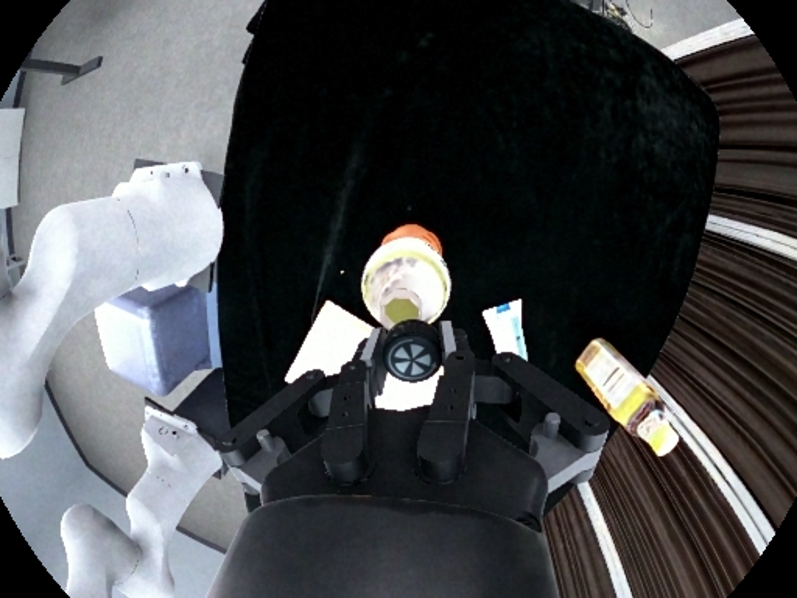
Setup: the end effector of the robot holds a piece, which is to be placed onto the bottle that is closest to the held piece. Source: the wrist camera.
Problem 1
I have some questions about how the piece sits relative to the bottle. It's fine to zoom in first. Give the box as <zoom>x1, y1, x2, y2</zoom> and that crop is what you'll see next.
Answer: <zoom>340, 260, 500, 420</zoom>
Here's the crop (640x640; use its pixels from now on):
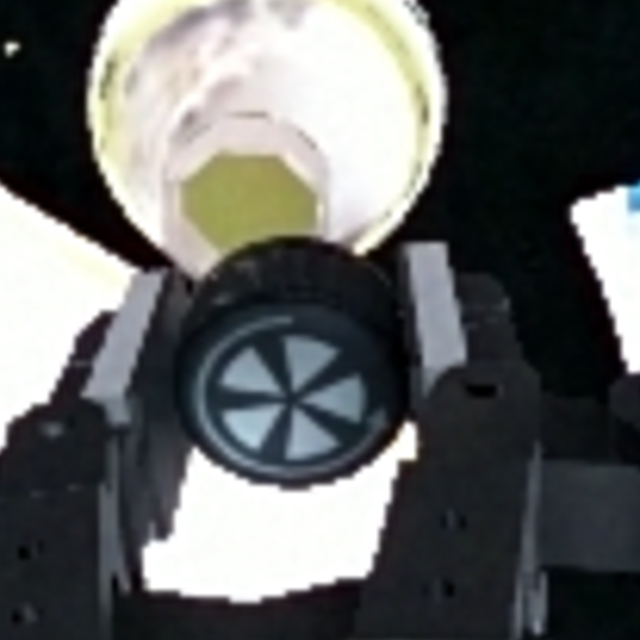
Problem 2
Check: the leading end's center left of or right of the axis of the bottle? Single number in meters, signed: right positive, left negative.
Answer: 0.0087
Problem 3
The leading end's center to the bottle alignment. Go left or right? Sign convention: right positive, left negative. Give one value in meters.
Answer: -0.0087
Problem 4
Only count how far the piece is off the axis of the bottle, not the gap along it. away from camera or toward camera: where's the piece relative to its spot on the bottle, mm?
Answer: away from camera, 11.6 mm
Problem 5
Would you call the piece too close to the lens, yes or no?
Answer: No
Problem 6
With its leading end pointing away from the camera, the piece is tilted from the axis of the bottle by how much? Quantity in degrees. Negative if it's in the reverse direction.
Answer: -2
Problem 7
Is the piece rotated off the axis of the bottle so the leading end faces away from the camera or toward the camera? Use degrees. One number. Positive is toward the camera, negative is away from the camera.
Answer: 2
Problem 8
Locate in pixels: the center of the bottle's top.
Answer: (245, 223)
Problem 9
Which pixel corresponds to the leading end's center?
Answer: (295, 336)
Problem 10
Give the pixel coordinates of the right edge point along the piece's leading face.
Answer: (407, 347)
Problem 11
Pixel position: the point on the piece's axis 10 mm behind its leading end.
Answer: (293, 374)
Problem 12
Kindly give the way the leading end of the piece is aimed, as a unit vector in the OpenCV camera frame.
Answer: [0.07, -0.37, 0.93]
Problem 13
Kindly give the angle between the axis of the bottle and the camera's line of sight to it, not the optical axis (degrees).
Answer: 23°
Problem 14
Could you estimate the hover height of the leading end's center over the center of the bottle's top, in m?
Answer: 0.0111 m
